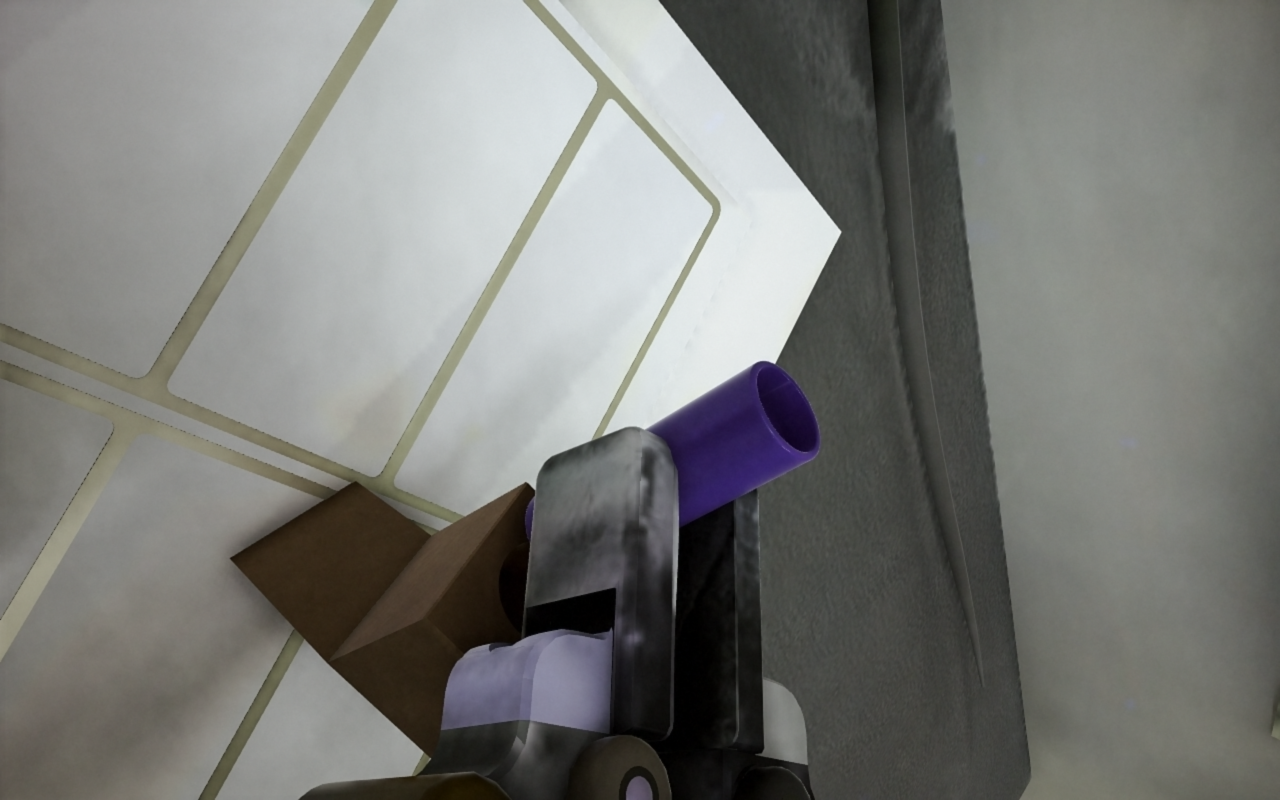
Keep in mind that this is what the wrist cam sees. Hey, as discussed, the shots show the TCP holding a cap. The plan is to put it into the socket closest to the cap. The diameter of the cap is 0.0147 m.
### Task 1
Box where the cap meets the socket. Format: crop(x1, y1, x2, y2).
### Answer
crop(430, 320, 910, 800)
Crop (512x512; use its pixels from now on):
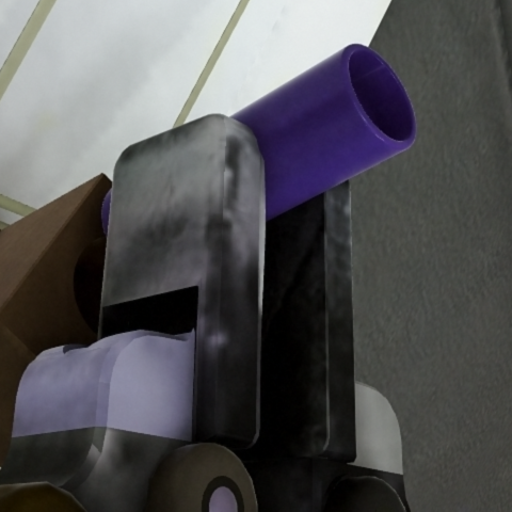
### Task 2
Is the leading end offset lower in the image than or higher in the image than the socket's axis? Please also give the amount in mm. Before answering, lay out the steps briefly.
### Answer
Leading end at (139, 229), socket at (120, 289)
Gap along the axis ≈ 3.8 mm
Pushed straight in, it lands at (124, 236)
Its miss has a component of 46.5 px toward the top of the picture
Scale that way ≈ 6.91 px/mm
Offset = 46.5 / 6.91 = 6.7 mm
Answer: 6.7 mm higher
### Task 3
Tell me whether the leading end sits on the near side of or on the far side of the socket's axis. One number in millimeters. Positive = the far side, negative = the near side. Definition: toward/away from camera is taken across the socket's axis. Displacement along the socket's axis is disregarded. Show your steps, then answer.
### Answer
Leading end at (139, 229), socket at (120, 289)
Gap along the axis ≈ 3.8 mm
Pushed straight in, it lands at (124, 236)
Its miss has a component of 24.7 px to the far side
Scale that way ≈ 5.32 px/mm
Offset = 24.7 / 5.32 = 4.6 mm
Answer: +4.6
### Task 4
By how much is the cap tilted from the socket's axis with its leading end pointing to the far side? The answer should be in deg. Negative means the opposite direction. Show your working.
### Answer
Leading end at (139, 229)
30 mm back along its center line: (293, 142)
If it were straight, that would be at (285, 159)
The difference has a component of 16.2 px to the far side
At about 4.86 px/mm, that's 16.2 / 4.86 = 3.3 mm
Its rear end leans asin(3.3 / 30) = 6° that way, so its leading end points to the near side
Answer: -6
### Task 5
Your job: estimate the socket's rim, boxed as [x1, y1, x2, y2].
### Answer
[73, 235, 163, 345]
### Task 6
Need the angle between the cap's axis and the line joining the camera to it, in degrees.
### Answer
48
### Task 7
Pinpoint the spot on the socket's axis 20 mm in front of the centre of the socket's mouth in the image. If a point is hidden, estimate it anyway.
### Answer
(211, 251)
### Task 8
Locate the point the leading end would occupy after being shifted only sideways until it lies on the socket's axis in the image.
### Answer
(136, 282)
